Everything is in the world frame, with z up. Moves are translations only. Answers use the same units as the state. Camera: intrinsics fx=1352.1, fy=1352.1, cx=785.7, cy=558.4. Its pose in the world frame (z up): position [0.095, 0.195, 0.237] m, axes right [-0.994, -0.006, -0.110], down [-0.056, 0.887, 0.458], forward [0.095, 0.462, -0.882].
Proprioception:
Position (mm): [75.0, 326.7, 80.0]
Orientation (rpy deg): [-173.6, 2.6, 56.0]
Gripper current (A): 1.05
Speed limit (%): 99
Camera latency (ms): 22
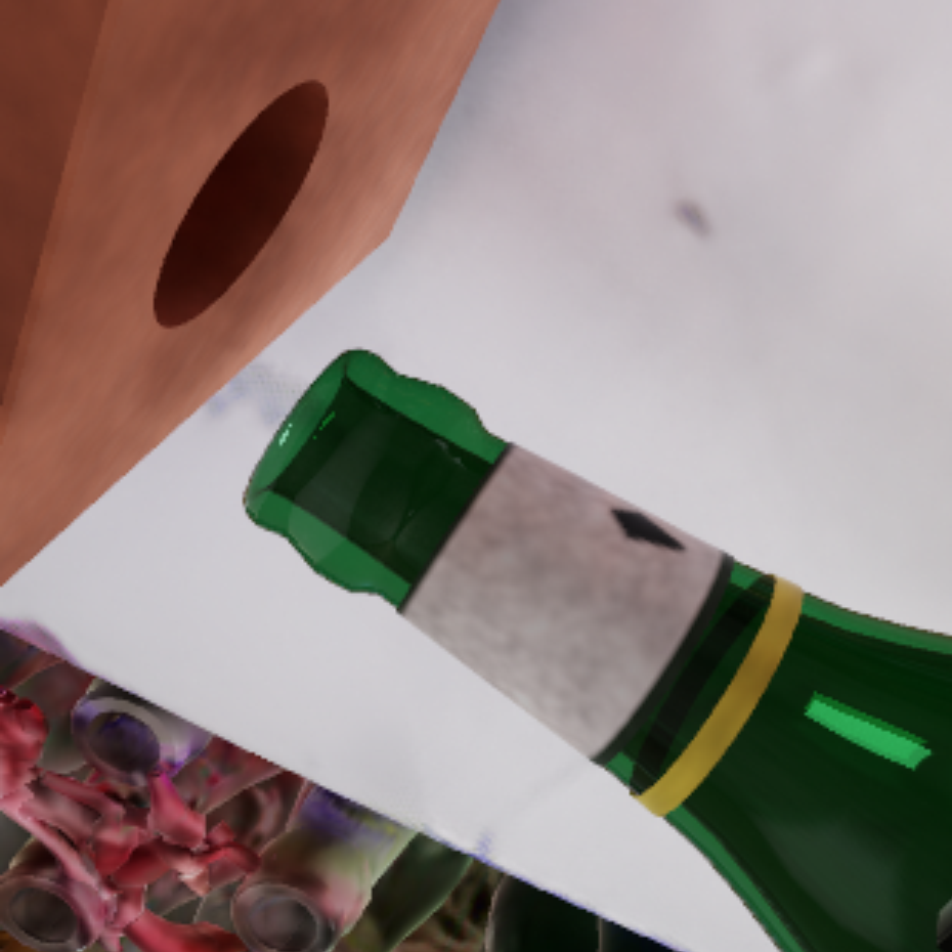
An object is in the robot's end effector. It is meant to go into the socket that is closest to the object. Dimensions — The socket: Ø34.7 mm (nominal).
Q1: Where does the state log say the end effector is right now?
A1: [75.0, 326.7, 80.0]
